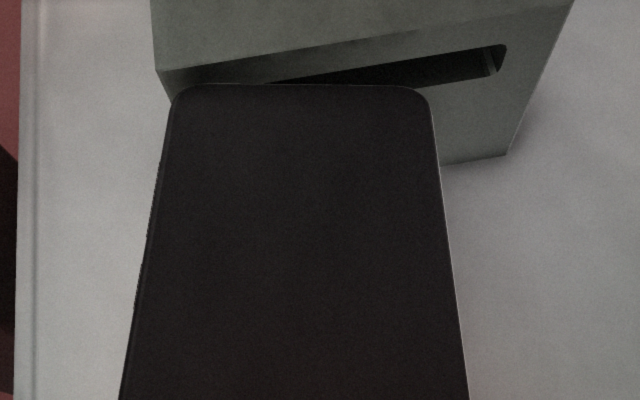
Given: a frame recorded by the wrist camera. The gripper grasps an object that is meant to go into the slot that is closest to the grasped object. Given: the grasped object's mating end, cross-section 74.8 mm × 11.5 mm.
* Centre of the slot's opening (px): (377, 80)
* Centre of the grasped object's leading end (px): (300, 94)
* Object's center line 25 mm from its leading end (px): (299, 159)
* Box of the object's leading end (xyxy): [188, 80, 412, 107]
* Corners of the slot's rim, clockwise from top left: (245, 86), (509, 42), (498, 74), (253, 115)
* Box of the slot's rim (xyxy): [245, 42, 509, 115]
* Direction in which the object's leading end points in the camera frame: [-0.01, -0.80, 0.59]
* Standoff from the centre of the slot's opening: 6.8 mm
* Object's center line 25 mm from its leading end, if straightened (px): (314, 169)
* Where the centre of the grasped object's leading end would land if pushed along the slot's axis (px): (297, 75)

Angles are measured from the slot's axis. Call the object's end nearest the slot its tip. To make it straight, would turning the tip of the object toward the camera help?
Yes

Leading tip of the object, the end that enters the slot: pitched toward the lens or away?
Away

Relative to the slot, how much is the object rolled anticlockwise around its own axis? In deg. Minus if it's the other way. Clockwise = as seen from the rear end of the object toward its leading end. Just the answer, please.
-5.0

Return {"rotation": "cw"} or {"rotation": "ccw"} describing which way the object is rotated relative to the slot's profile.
{"rotation": "cw"}

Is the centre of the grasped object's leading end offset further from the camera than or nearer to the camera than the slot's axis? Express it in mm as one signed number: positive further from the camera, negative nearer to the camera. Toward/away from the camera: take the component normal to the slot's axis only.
-12.2

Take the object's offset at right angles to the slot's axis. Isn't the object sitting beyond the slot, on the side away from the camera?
No

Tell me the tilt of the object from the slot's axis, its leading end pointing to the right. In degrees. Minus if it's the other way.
6.9
